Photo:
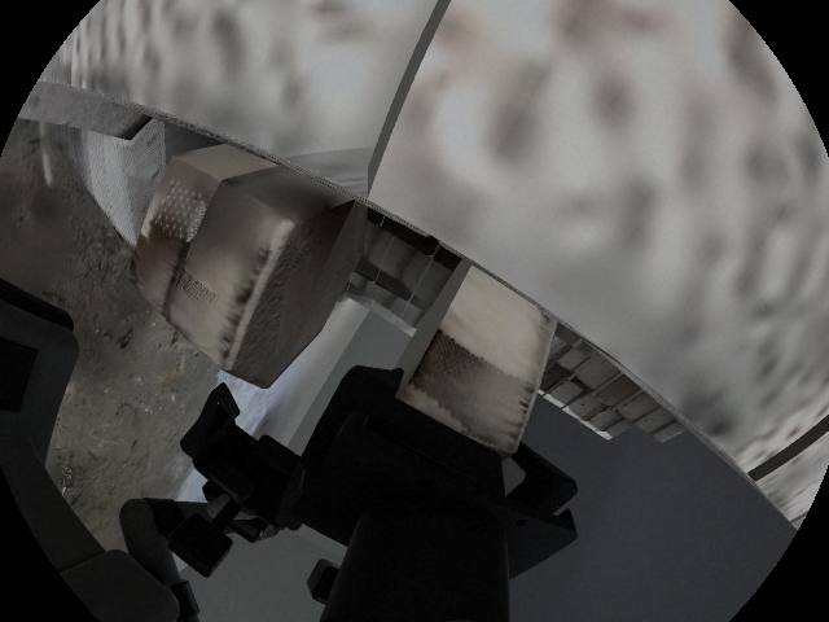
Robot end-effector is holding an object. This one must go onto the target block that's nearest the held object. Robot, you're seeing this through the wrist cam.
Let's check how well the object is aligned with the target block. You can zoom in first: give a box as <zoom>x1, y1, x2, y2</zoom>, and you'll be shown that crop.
<zoom>150, 70, 590, 510</zoom>
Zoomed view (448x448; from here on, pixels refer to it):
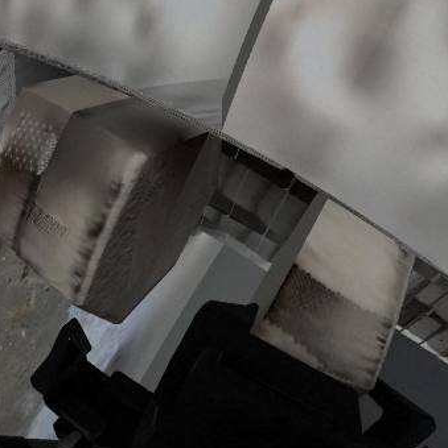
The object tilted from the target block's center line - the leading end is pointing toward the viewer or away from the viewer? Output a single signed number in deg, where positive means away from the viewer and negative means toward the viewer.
-1
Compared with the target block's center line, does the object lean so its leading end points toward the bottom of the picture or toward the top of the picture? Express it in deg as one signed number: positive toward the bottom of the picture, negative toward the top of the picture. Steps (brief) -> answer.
Leading end at (263, 287)
50 mm back along its center line: (314, 317)
If it were straight, that would be at (314, 316)
The difference has a component of 0.7 px toward the bottom of the picture
At about 1.18 px/mm, that's 0.7 / 1.18 = 0.6 mm
Its tail end leans asin(0.6 / 50) = 1° that way, so its leading end points toward the top of the picture
Answer: -1
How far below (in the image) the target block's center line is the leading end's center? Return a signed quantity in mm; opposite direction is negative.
-1.5
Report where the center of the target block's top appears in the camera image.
(165, 230)
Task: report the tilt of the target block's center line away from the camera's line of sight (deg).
71
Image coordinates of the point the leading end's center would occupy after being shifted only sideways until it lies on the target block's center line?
(261, 288)
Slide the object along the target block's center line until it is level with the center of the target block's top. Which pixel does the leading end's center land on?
(161, 226)
